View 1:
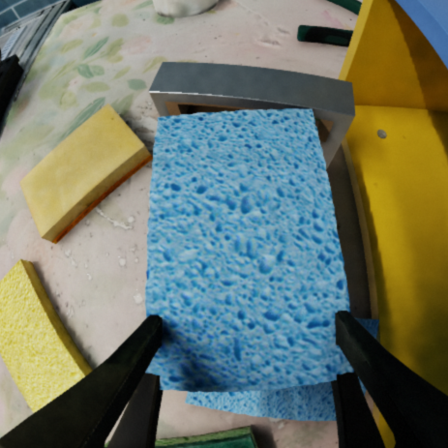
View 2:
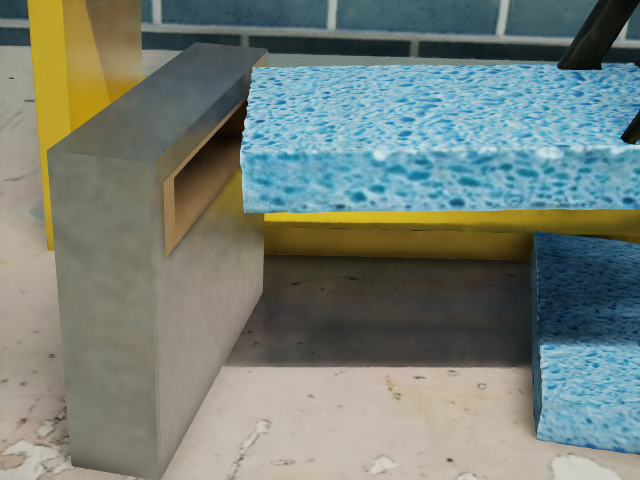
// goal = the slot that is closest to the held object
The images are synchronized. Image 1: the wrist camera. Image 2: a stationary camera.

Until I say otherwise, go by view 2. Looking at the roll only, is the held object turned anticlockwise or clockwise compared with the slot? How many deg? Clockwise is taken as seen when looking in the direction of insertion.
0°
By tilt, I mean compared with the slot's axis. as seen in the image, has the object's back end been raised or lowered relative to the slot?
it's been raised.
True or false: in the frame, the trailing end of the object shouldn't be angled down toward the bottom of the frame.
False
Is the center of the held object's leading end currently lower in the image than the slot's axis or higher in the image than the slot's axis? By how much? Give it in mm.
higher, 8 mm
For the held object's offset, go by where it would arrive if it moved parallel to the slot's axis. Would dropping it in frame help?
Yes
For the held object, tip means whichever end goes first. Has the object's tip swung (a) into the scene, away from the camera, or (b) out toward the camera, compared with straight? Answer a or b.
b
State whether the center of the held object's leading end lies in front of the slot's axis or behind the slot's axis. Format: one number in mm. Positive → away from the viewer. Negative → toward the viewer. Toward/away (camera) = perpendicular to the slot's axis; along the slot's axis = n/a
-8
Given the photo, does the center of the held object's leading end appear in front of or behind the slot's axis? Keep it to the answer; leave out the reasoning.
in front
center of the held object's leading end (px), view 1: [235, 119]
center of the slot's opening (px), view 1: [247, 119]
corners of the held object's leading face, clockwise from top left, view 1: [157, 116], [311, 106], [306, 126], [164, 135]
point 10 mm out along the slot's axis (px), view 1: [244, 134]
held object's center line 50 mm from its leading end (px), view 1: [241, 213]
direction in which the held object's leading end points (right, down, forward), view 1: [-0.04, -0.92, 0.39]
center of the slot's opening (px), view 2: [220, 156]
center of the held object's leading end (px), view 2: [245, 131]
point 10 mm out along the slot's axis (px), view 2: [254, 160]
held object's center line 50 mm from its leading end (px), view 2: [430, 129]
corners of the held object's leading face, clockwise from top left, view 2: [248, 66], [250, 117], [241, 213], [239, 150]
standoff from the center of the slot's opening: 9 mm
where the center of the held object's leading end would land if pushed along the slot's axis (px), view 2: [215, 127]
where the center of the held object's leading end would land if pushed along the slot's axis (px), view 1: [238, 107]
